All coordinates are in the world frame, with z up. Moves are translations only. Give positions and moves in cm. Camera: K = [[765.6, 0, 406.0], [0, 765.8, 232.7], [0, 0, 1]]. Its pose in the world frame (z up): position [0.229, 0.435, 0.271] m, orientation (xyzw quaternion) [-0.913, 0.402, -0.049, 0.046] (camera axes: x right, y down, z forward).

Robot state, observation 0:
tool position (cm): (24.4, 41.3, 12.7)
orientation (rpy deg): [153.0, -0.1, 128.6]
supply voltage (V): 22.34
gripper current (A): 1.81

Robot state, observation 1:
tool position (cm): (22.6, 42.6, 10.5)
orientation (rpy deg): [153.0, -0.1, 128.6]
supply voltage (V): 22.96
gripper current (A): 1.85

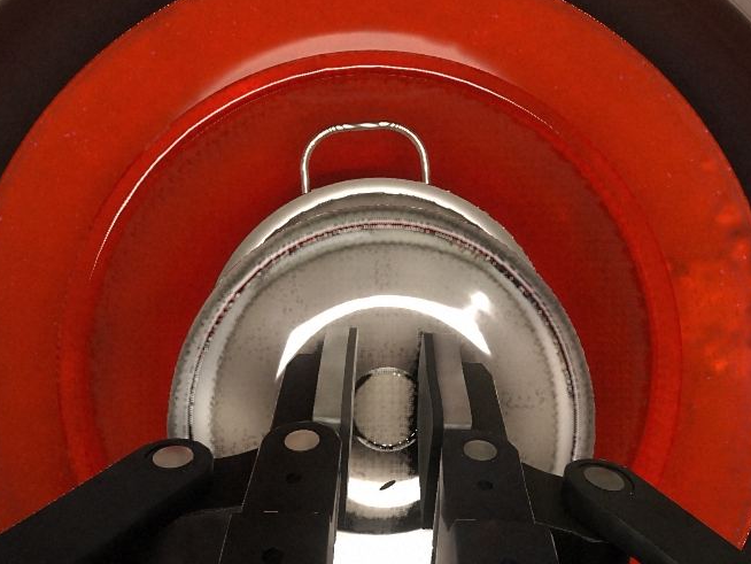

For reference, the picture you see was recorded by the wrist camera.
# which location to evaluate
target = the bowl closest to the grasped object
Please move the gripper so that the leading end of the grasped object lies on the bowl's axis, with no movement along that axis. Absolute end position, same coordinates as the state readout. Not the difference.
(23.4, 43.5, 10.5)
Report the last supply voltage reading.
22.96 V
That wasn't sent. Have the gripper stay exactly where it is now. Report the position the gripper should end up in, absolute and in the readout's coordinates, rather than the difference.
(22.6, 42.6, 10.5)
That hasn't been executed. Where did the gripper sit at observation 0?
(24.4, 41.3, 12.7)
